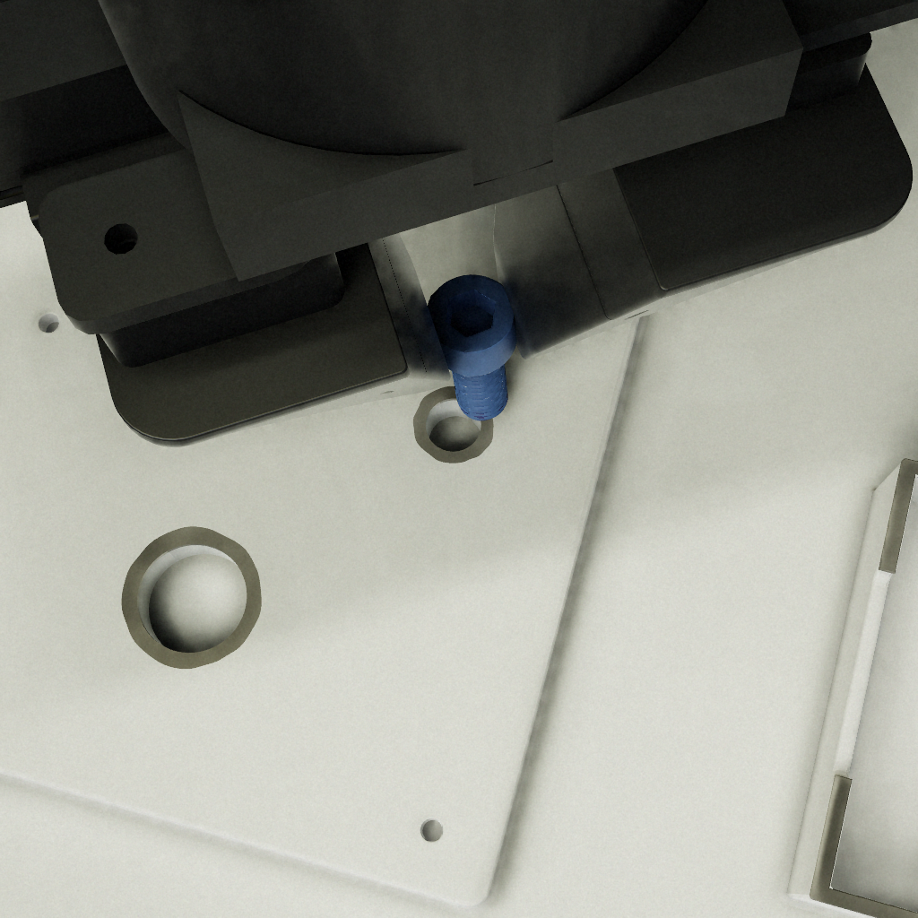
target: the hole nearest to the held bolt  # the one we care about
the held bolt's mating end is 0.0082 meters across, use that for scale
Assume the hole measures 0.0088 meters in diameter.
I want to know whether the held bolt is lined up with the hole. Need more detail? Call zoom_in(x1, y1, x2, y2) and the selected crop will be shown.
zoom_in(400, 320, 620, 540)
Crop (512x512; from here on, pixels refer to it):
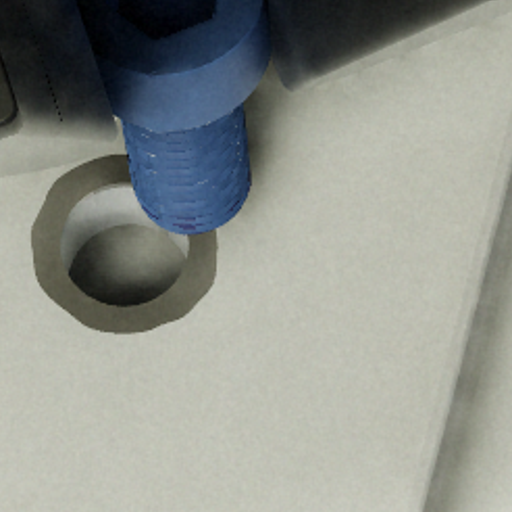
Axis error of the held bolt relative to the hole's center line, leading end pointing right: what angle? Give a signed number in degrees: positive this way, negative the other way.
2
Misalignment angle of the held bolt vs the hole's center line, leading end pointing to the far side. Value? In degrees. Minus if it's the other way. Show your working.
If it were straight, the held bolt would be seen about 17° from end-on
It's seen about 26° from end-on
Its back end leans 26 - 17 = 9° to the far side, so its leading end points to the near side
=> -9
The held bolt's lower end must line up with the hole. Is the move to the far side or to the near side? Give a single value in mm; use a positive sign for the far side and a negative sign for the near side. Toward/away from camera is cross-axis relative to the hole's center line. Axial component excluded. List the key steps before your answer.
Leading end at (191, 180), hole at (124, 244)
Gap along the axis ≈ 1.0 mm
Pushed straight in, it lands at (192, 184)
Its miss has a component of 53.3 px to the far side
Scale that way ≈ 13.98 px/mm
Offset = 53.3 / 13.98 = 3.8 mm
=> -3.8
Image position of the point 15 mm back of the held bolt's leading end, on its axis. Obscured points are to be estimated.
(177, 80)
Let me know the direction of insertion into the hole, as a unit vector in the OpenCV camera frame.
[0.03, 0.26, 0.96]
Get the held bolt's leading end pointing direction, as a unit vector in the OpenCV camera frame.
[0.07, 0.39, 0.92]
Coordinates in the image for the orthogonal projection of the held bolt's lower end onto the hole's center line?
(123, 240)
